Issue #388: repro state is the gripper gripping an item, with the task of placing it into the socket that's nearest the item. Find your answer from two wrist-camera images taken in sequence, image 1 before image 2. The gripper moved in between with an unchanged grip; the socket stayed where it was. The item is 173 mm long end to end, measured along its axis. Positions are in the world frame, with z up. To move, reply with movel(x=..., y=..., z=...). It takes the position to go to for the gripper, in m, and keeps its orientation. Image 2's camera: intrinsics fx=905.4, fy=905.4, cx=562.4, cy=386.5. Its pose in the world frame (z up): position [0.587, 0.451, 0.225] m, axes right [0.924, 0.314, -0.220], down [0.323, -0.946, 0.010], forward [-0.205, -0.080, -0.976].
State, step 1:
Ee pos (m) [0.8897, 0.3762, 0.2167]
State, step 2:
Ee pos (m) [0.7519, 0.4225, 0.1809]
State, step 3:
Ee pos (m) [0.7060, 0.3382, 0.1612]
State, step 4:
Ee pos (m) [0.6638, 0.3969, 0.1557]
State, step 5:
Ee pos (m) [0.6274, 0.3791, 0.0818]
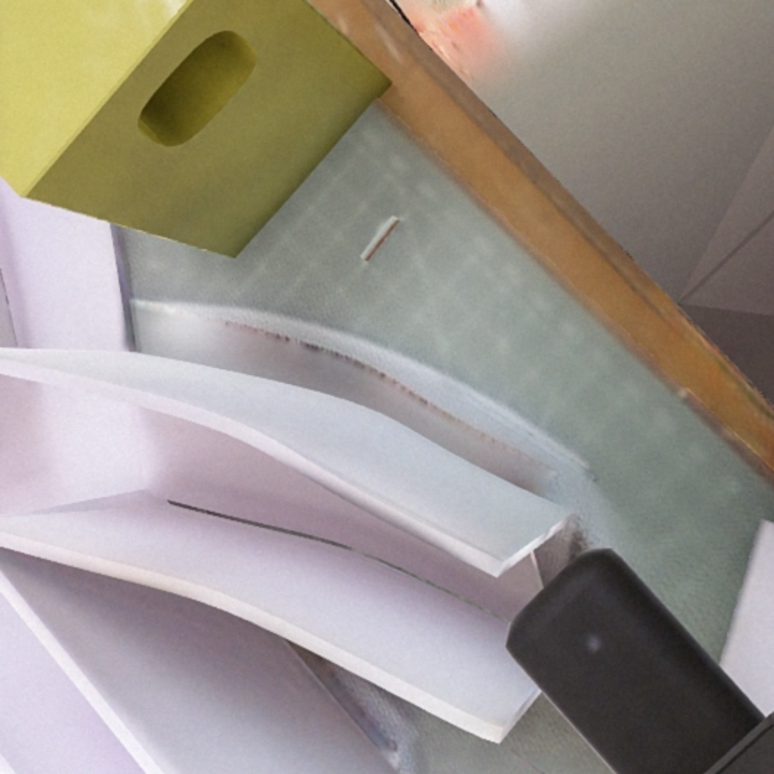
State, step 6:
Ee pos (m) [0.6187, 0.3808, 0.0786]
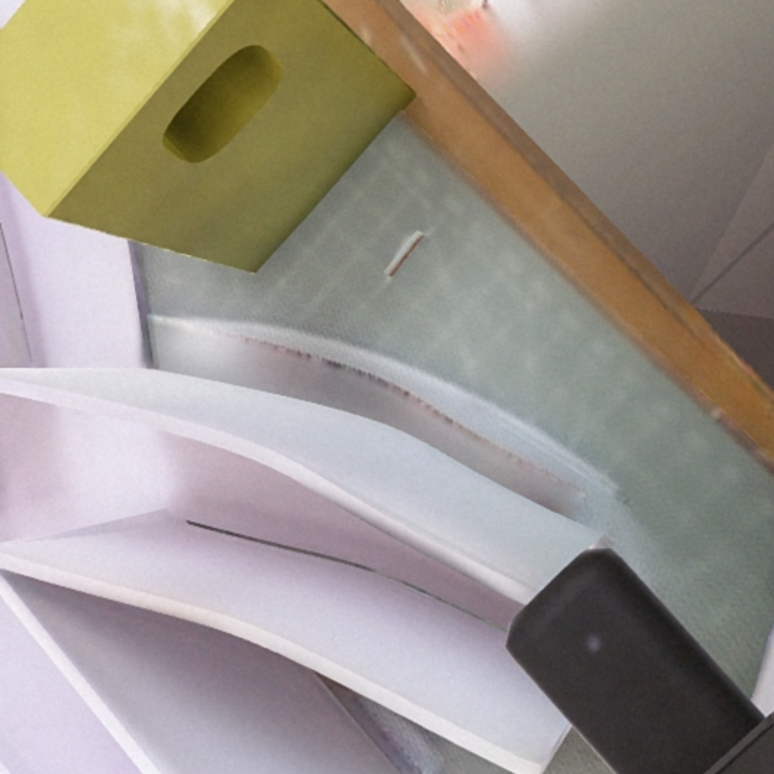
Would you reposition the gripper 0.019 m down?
movel(x=0.6187, y=0.3808, z=0.0596)
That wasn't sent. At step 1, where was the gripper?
[0.8897, 0.3762, 0.2167]
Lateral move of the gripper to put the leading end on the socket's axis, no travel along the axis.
movel(x=0.6256, y=0.3949, z=0.0730)
